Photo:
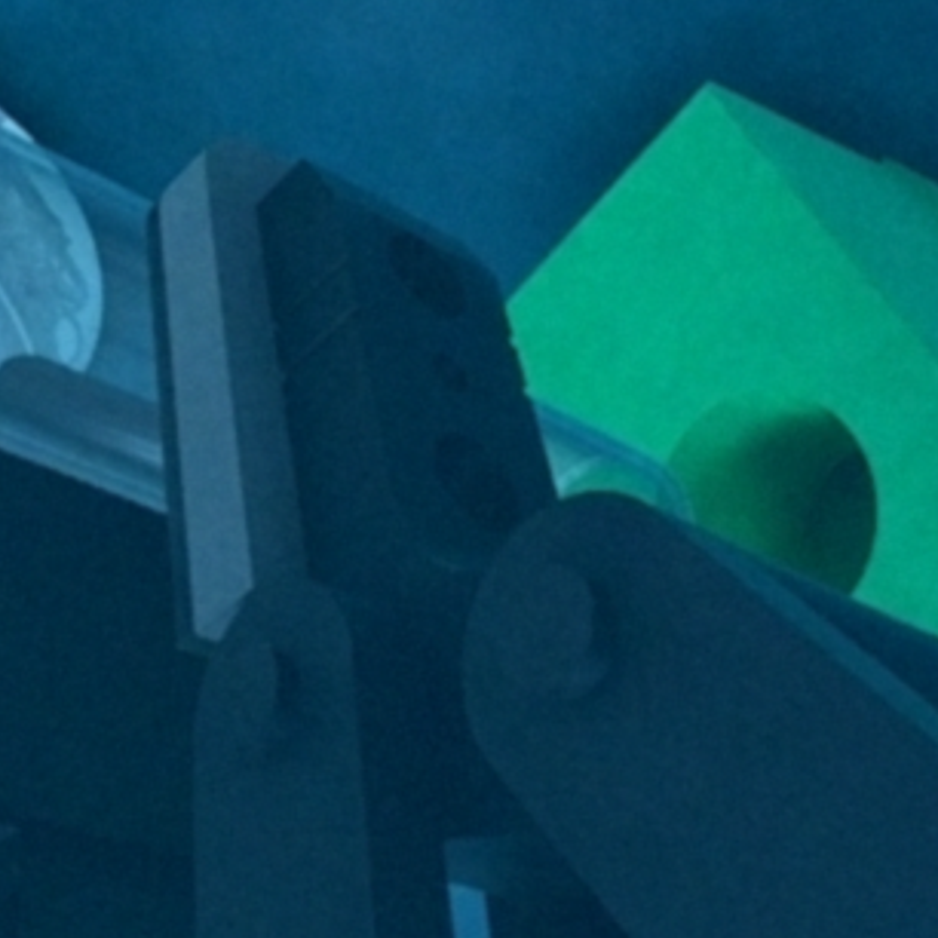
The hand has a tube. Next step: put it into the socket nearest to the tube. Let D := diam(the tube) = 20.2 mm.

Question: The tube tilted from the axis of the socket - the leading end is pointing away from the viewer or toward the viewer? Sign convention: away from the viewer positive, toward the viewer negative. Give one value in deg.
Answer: -6
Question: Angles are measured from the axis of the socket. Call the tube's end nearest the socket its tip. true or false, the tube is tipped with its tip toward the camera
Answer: true
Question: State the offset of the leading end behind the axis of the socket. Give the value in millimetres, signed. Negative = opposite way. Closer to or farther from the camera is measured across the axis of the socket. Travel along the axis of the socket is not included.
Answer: 11
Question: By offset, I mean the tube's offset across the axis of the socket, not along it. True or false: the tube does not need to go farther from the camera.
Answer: True
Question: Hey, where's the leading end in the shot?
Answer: (603, 562)
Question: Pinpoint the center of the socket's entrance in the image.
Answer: (759, 514)
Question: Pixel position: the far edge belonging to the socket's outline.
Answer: (656, 496)
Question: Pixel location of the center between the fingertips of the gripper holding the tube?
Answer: (193, 392)
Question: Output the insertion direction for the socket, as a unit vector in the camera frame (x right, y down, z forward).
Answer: [0.77, 0.21, 0.59]
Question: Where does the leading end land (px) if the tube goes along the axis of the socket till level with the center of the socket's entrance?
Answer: (636, 568)
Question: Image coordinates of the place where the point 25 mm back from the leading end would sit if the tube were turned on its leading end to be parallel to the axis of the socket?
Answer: (397, 524)
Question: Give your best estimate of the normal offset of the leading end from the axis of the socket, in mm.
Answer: 13 mm
